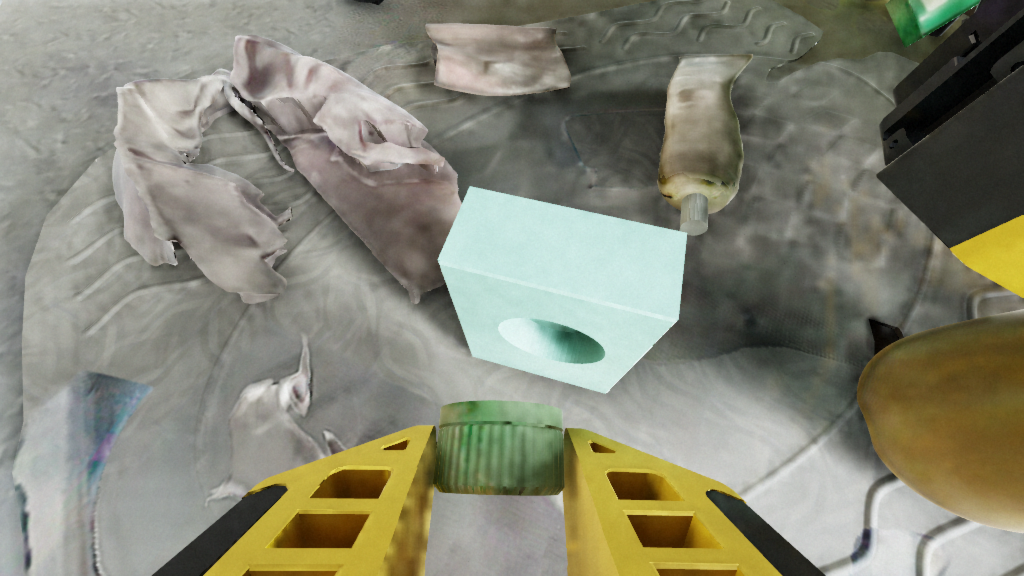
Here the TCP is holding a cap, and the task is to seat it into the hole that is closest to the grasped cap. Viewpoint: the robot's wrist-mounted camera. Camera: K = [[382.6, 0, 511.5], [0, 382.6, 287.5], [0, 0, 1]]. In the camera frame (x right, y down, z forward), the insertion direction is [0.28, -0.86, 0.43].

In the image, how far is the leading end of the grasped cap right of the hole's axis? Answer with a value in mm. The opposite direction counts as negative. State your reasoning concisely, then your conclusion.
Leading end at (501, 411), hole at (550, 342)
Gap along the axis ≈ 22.5 mm
Pushed straight in, it lands at (526, 326)
Its miss has a component of 27.4 px left
Scale that way ≈ 3.72 px/mm
Offset = 27.4 / 3.72 = 7.4 mm
Answer: -7.4
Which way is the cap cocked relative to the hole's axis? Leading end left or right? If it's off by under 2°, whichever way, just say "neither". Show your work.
Leading end at (501, 411)
10 mm back along its center line: (500, 457)
If it were straight, that would be at (488, 455)
The difference has a component of 11.4 px right
At about 4.45 px/mm, that's 11.4 / 4.45 = 2.6 mm
Its back end leans asin(2.6 / 10) = 15° that way, so its leading end points left
Answer: Left
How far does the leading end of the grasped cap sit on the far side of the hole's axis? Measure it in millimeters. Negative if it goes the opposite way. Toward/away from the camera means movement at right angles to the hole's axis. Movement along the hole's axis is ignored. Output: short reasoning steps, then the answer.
Leading end at (501, 411), hole at (550, 342)
Gap along the axis ≈ 22.5 mm
Pushed straight in, it lands at (526, 326)
Its miss has a component of 9.8 px towards the camera
Scale that way ≈ 1.28 px/mm
Offset = 9.8 / 1.28 = 7.7 mm
Answer: -7.7
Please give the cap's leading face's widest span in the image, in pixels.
121 px
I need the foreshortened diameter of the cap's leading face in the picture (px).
20 px
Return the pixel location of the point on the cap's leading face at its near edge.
(501, 400)
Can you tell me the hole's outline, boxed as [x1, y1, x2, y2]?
[498, 318, 605, 363]
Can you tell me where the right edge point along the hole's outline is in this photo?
(603, 358)
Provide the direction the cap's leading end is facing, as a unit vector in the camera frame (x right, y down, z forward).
[0.02, -0.89, 0.45]
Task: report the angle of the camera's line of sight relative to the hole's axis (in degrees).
71°
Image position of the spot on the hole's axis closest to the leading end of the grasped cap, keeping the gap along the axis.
(529, 424)
